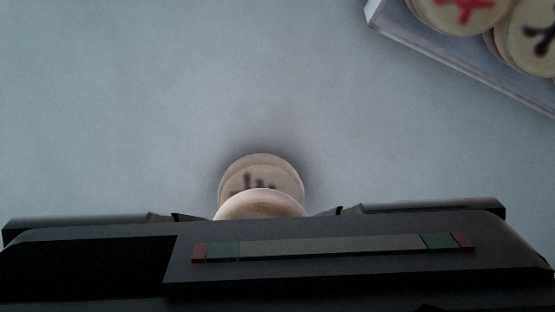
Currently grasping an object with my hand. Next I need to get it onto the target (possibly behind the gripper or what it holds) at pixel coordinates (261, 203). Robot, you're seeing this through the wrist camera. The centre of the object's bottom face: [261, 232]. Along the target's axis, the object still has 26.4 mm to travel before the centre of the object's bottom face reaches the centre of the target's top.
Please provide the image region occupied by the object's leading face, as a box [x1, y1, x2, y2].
[211, 186, 310, 275]
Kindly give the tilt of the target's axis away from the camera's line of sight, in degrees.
25
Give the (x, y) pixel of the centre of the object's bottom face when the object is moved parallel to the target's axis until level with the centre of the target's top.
[259, 191]
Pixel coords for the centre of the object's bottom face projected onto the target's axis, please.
[263, 245]
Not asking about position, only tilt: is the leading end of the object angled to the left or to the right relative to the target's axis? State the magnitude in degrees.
0 degrees
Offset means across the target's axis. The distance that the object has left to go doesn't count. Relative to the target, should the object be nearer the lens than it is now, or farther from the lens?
Farther
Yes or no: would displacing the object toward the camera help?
No
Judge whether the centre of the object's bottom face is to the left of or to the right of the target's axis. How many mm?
0 mm
